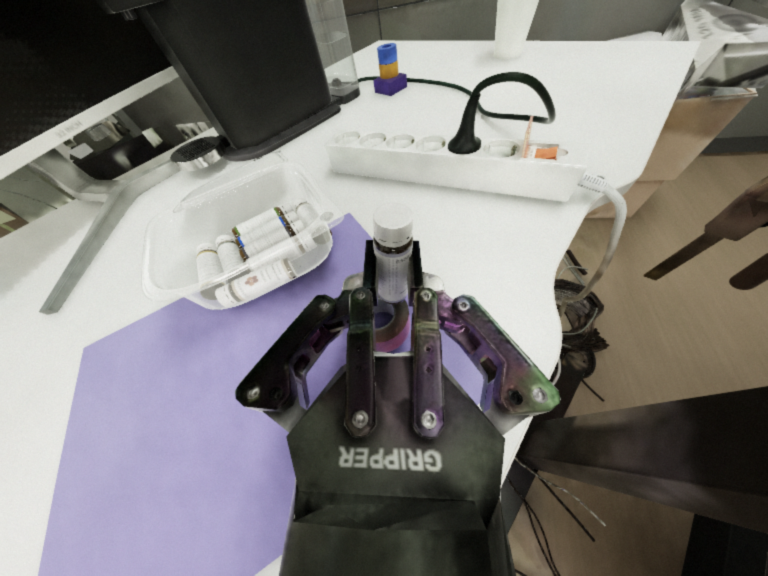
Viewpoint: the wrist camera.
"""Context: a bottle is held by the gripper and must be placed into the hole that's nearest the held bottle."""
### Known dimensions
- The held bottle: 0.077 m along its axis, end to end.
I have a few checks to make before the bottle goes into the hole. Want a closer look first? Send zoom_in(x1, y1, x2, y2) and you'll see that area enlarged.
zoom_in(300, 200, 450, 350)
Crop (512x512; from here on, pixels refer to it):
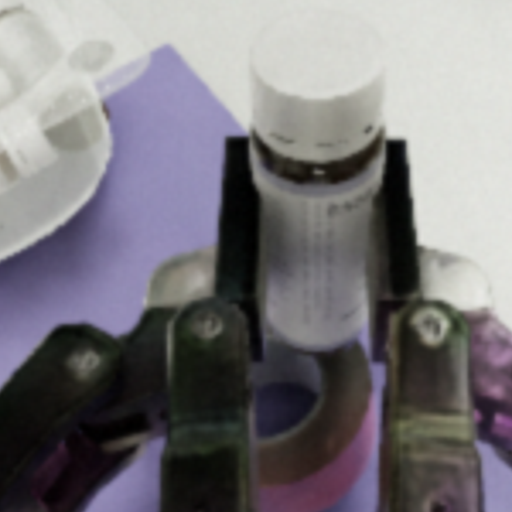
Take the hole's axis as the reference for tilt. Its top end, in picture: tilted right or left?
right
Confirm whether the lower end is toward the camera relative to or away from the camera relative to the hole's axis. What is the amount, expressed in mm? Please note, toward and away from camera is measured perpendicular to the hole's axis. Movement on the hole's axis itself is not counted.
6.8 mm away
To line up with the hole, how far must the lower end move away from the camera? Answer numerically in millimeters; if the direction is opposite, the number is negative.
-6.8
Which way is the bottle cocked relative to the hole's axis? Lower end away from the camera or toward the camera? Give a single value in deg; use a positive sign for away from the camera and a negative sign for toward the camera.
1.7
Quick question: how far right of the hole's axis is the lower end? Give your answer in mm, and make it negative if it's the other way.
16.1
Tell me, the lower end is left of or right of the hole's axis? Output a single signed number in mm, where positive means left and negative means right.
-16.1
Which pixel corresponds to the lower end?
(316, 315)
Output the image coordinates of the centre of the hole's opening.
(266, 385)
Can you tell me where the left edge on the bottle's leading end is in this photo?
(268, 326)
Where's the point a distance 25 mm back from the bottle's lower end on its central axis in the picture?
(317, 252)
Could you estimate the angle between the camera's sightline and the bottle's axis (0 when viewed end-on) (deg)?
31.9
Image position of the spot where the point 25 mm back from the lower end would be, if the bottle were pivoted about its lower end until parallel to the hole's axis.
(303, 252)
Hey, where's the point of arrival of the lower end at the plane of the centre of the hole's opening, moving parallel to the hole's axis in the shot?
(323, 344)
